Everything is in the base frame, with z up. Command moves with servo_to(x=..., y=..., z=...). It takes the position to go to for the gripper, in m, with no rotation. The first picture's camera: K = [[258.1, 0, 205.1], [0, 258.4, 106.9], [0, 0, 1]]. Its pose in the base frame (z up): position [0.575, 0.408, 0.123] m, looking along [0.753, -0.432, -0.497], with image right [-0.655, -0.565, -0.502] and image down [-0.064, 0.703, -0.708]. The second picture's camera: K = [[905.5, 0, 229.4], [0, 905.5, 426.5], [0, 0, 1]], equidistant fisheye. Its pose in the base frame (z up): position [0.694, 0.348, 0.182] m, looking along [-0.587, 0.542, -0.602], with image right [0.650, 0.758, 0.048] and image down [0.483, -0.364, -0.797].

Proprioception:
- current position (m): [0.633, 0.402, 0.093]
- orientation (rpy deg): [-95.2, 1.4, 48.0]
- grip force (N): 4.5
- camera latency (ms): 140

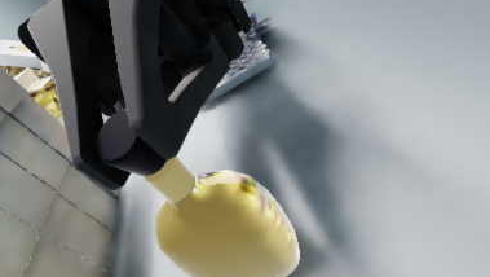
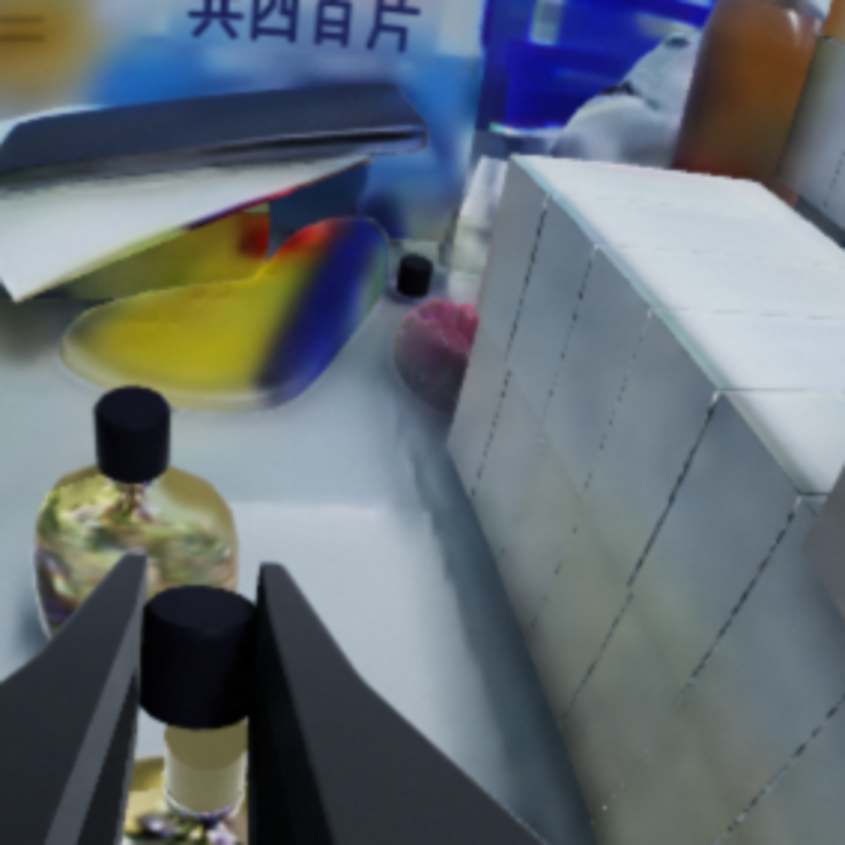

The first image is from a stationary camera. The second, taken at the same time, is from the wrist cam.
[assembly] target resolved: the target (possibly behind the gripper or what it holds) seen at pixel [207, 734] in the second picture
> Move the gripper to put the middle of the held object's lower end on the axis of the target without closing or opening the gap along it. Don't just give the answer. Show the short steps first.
Now at [0.633, 0.402, 0.093]
Move by [0.001, 0.001, 0.000]
x: 0.633 + 0.001 = 0.634
y: 0.402 + 0.001 = 0.403
z: 0.093 + 0.000 = 0.093
Answer: servo_to(x=0.634, y=0.403, z=0.093)

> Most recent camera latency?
140 ms
